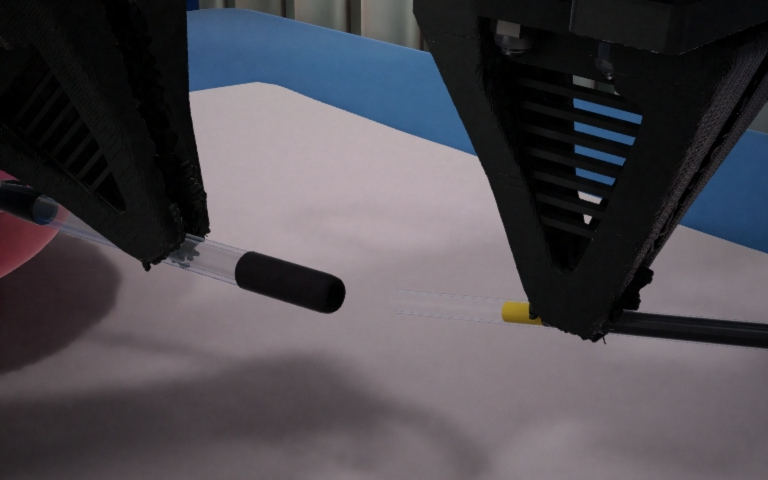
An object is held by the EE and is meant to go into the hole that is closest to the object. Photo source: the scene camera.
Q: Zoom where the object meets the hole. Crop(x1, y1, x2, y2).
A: crop(310, 170, 540, 400)
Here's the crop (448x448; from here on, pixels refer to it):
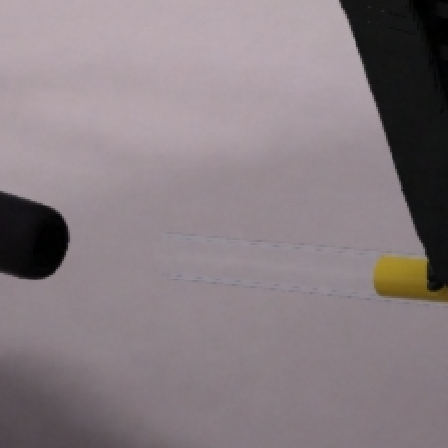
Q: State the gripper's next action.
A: Swing the object's back end 11 deg down in the image and 4 deg away from the camera, pivoting on its leading end. Move the object 3.5 mm down in the image and 7.1 mm towards the camera. Then guide it straight in.
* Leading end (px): (164, 255)
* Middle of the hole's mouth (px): (48, 245)
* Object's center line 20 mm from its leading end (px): (303, 268)
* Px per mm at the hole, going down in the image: 8.3
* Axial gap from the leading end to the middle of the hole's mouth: 11.8 mm
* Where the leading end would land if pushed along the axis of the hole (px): (88, 229)
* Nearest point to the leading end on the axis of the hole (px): (125, 272)
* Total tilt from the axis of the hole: 11 deg
